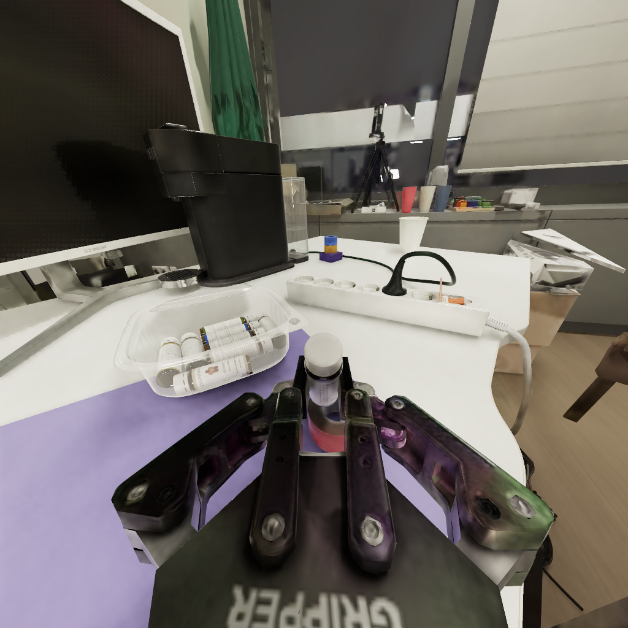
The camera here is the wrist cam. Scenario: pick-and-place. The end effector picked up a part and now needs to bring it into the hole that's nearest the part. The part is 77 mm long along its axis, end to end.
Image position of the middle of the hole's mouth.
(337, 406)
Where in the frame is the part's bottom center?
(323, 392)
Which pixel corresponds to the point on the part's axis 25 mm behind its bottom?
(323, 382)
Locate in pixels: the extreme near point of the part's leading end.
(323, 407)
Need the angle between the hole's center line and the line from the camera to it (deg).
39
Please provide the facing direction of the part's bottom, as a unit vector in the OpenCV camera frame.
[0.04, 0.60, 0.80]
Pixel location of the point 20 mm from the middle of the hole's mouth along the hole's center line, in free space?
(338, 390)
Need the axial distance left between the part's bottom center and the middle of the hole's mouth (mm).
16
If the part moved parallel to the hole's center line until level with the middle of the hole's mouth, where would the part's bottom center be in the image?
(324, 405)
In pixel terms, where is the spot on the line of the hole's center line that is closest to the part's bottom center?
(338, 393)
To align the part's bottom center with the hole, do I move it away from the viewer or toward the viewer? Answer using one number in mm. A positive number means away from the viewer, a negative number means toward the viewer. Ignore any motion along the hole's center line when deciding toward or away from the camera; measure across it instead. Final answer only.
0
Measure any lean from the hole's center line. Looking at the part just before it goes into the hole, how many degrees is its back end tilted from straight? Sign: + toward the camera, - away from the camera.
+25°
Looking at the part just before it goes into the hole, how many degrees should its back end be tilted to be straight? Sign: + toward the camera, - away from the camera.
-25°
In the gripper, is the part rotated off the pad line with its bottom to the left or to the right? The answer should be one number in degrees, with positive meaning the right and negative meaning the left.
0
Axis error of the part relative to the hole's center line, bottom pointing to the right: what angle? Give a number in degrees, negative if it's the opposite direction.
-1
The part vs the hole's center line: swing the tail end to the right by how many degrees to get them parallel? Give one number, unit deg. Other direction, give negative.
-1
